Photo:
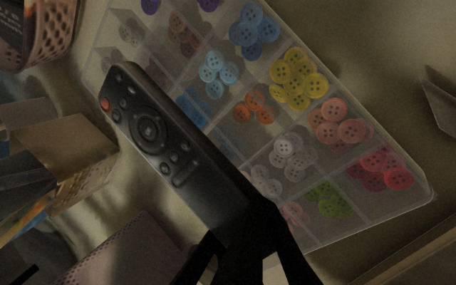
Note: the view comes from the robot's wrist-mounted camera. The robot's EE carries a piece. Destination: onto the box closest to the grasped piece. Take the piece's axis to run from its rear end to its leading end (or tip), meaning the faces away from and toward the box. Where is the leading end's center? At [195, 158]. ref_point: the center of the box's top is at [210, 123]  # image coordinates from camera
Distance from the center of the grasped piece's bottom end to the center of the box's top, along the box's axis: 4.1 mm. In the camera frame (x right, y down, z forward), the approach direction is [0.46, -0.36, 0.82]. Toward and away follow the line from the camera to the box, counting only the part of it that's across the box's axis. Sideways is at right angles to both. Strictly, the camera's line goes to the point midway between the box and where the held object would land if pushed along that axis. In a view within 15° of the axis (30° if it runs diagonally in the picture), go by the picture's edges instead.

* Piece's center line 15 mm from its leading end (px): [181, 167]
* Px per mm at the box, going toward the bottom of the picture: 1.7
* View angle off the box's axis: 36°
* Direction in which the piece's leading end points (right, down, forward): [0.42, -0.32, 0.85]
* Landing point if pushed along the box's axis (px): [198, 155]
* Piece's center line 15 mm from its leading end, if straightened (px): [180, 168]

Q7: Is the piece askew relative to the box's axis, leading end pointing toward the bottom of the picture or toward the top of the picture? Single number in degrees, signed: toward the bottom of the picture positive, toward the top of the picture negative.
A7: 1

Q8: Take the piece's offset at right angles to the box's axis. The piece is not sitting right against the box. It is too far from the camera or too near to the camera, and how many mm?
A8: Too far from the camera, by 22 mm.

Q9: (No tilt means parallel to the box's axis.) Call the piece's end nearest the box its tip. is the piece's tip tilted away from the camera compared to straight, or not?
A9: yes

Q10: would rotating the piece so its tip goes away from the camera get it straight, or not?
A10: no

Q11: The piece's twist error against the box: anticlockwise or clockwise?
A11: The twist error is anticlockwise.

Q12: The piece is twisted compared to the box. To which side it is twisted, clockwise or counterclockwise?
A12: Counterclockwise
